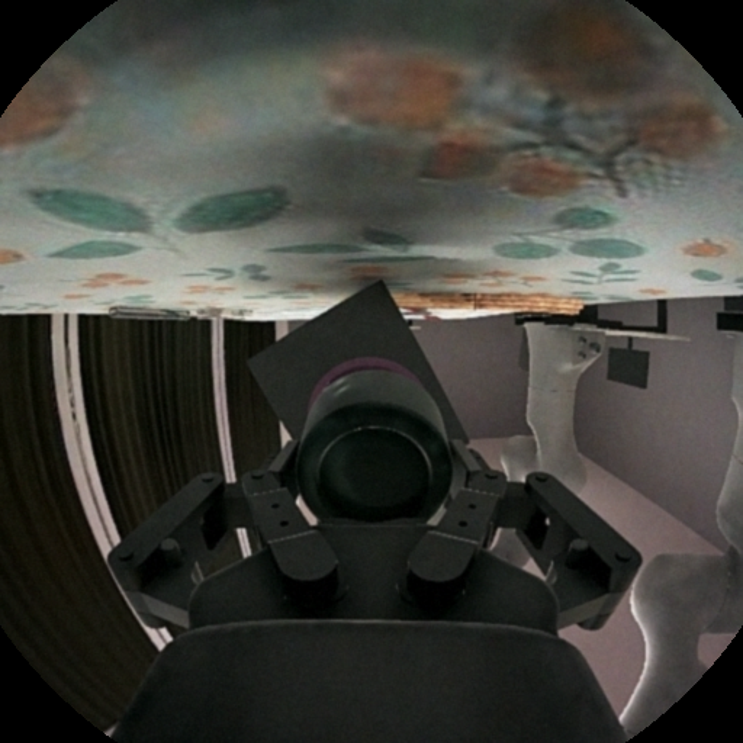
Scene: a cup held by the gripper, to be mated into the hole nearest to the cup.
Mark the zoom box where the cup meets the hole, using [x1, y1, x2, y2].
[240, 280, 510, 550]
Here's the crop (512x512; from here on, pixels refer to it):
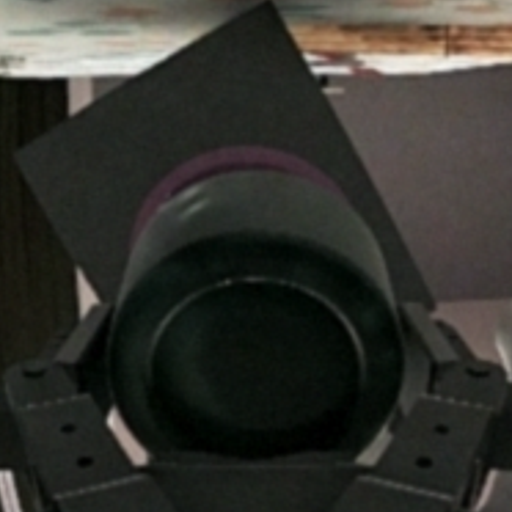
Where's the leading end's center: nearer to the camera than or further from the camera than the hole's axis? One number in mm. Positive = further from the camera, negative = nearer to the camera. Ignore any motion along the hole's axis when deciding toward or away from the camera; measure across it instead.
-4.8
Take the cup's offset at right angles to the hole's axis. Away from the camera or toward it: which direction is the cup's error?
Toward the camera.
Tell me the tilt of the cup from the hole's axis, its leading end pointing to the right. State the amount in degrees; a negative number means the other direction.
0
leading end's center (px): (256, 302)
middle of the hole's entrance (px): (246, 265)
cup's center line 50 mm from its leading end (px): (255, 384)
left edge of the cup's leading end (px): (124, 292)
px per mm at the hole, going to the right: 2.6
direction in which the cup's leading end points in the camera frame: [0.01, -0.14, 0.99]
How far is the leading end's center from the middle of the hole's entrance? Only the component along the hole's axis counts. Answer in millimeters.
Can't tell exactly from this far: about 47 to 71 mm. A closer look would help.
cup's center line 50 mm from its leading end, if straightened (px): (253, 383)
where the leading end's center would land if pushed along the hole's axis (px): (257, 254)
